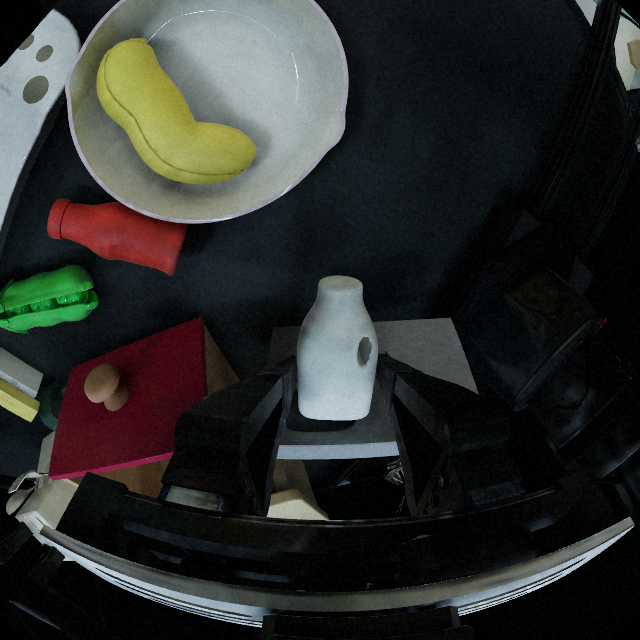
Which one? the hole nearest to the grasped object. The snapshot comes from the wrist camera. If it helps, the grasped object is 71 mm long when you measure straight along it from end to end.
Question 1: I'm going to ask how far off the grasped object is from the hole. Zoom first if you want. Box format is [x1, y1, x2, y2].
[220, 200, 480, 460]
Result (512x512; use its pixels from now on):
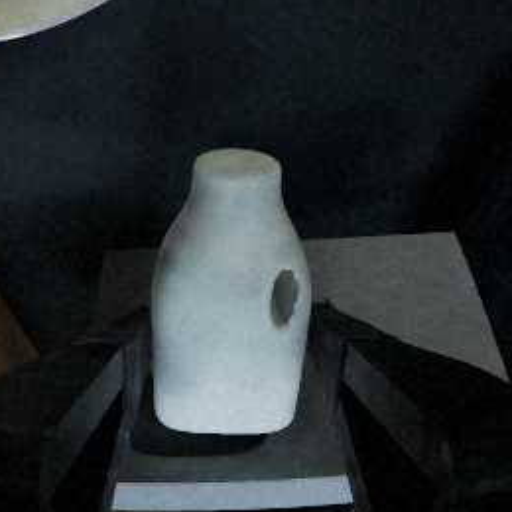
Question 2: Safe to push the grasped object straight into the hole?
Not yet. Swing the grasped object's rear end 8° left and 16° closer to the camera, pivoting on its leading end. Shift the grasped object 8.6 mm left and 2.3 mm farther from the camera. Then guide it straight in.
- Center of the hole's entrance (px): (195, 404)
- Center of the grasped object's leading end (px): (224, 398)
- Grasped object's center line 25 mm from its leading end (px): (228, 328)
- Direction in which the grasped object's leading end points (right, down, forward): [-0.02, 0.89, 0.46]
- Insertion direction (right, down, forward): [0.09, 0.72, 0.69]
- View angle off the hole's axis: 30°
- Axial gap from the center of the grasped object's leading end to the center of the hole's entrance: 4.8 mm
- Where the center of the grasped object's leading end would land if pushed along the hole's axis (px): (225, 406)
